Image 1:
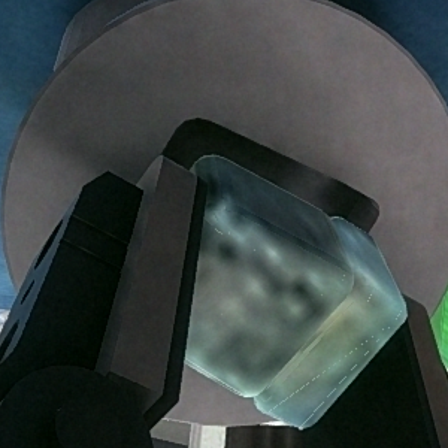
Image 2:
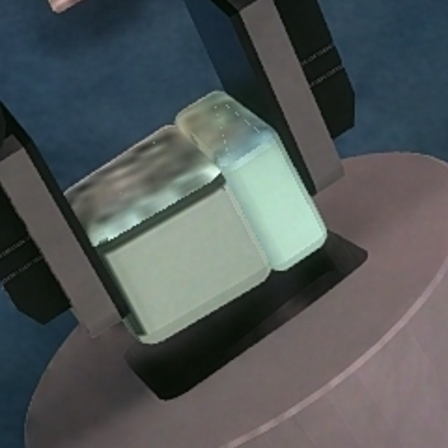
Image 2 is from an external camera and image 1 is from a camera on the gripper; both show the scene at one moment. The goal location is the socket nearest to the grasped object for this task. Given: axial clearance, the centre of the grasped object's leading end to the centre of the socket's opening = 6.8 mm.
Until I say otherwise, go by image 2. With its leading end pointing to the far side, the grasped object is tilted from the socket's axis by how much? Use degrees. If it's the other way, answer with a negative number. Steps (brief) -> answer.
If it were straight, the grasped object would be seen about 67° from end-on
It's seen about 63° from end-on
Its rear end leans 67 - 63 = 4° to the near side, so its leading end points to the far side
Answer: 4
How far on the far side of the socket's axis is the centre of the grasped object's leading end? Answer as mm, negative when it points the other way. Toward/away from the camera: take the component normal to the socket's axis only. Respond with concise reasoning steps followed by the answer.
Image 2: leading end at (217, 271), socket at (238, 306)
Image 1: leading end at (250, 247), socket at (244, 231)
Let g be the gap along the axis, d the offset away from image 2's camera, and s the offset to the right in image 2
s ≈ 0.2 mm
In image 2 it looks 6.2 mm out along the axis: 0.91 g + 0.4 d = 6.2
In image 1 it looks 0.2 mm across the axis (right is positive): 0.81 d + 0.58 s = 0.2
Solving: g = 6.8 mm, d = 0.1 mm
Answer: 0.1
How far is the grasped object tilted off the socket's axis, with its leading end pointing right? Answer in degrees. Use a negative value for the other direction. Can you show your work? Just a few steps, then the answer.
Leading end at (217, 271)
20 mm back along its center line: (158, 167)
If it were straight, that would be at (148, 168)
The difference has a component of 8.8 px right
At about 6.75 px/mm, that's 8.8 / 6.75 = 1.3 mm
Its rear end leans asin(1.3 / 20) = 4° that way, so its leading end points left
Answer: -4
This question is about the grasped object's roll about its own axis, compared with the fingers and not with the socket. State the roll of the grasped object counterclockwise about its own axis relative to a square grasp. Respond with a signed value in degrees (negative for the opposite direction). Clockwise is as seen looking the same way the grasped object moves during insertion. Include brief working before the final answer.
Across its leading end, its midline runs from (127, 328) to (305, 215)
Square in the fingers, that would run from (128, 329) to (304, 215)
So it's rolled about 1° clockwise
Answer: -1
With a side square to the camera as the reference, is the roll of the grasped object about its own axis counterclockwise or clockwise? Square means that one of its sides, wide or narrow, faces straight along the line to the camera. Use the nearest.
Counterclockwise
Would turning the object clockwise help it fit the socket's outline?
No.
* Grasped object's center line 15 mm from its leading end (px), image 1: (262, 301)
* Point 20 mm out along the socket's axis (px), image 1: (259, 284)
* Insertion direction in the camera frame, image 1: [-0.12, -0.31, 0.94]
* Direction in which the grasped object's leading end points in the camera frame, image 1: [-0.12, -0.41, 0.90]
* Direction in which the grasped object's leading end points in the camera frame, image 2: [0.44, 0.78, 0.45]
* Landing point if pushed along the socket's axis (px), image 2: (239, 306)
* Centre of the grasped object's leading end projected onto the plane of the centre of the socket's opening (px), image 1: (246, 232)
